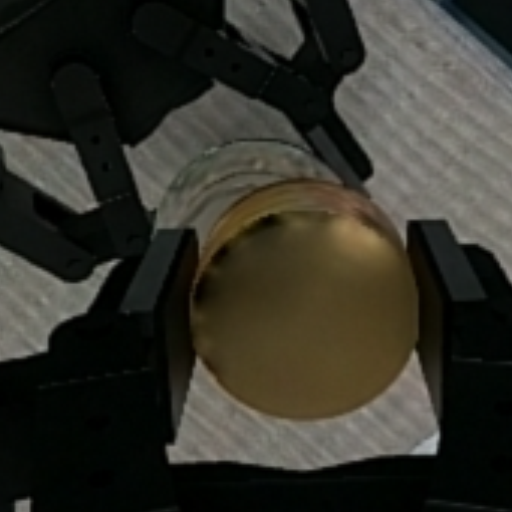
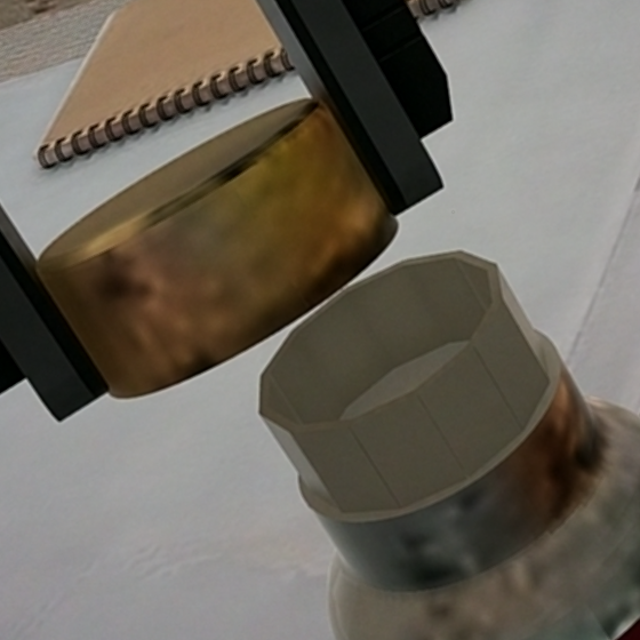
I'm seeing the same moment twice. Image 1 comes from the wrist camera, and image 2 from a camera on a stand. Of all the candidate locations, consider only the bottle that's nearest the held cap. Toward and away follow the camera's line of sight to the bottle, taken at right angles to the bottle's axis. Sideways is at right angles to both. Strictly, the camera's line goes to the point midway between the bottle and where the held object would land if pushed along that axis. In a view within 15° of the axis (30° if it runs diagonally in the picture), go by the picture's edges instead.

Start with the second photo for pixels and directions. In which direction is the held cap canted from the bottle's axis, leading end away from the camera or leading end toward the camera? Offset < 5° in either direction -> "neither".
Toward
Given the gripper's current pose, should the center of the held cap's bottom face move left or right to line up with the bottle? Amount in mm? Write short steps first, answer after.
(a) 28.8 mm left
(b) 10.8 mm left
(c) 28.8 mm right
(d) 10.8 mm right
Leading end at (255, 307), bottle at (378, 337)
Gap along the axis ≈ 12.4 mm
Pushed straight on, it lands at (304, 383)
Its miss has a component of 87.1 px left
Scale that way ≈ 8.05 px/mm
Offset = 87.1 / 8.05 = 10.8 mm
Answer: d
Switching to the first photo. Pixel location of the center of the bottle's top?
(250, 267)
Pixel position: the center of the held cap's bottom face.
(304, 278)
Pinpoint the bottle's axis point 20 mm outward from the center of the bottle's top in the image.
(246, 284)
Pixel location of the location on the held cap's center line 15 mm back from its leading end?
(304, 313)
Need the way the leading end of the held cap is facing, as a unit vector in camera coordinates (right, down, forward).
[0.00, -0.26, 0.97]
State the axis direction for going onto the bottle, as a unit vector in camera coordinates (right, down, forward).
[-0.02, -0.02, 1.00]
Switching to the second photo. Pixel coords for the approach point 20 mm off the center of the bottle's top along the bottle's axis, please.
(301, 212)
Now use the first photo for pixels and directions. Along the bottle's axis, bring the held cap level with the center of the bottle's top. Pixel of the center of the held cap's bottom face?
(303, 268)
